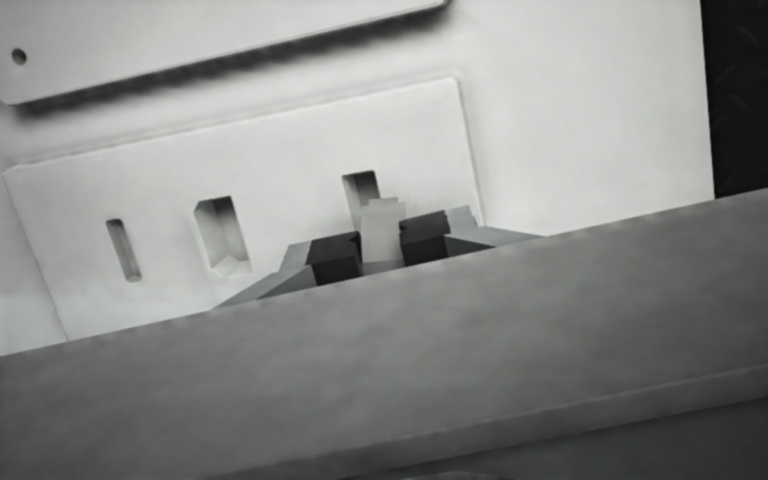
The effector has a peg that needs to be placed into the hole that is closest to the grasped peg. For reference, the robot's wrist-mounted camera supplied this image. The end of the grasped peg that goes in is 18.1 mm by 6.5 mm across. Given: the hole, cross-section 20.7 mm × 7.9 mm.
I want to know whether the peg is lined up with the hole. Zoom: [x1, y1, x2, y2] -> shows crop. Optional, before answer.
[300, 150, 490, 340]
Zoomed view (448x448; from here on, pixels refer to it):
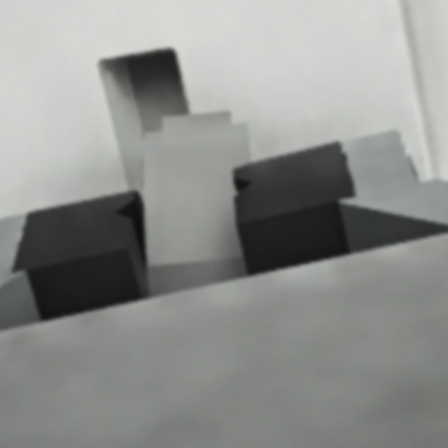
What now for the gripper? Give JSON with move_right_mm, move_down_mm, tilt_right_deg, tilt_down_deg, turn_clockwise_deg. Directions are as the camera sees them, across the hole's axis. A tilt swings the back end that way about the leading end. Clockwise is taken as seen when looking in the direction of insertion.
{"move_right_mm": -5.3, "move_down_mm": -3.4, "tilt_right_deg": -11, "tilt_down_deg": 0, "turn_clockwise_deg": -7}
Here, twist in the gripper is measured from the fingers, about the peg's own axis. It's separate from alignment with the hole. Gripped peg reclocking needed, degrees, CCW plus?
+8°
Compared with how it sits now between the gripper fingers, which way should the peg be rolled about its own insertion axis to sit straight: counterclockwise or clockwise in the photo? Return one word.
counterclockwise
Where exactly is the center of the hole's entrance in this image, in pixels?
[159, 155]
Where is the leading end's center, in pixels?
[205, 204]
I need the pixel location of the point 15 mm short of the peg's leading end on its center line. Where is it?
[206, 264]
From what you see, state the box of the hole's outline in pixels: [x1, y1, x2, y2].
[96, 47, 220, 258]
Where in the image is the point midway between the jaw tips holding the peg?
[207, 250]
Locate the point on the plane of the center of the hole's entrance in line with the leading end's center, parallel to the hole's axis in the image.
[211, 192]
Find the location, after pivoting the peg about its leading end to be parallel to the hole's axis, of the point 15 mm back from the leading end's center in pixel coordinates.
[173, 261]
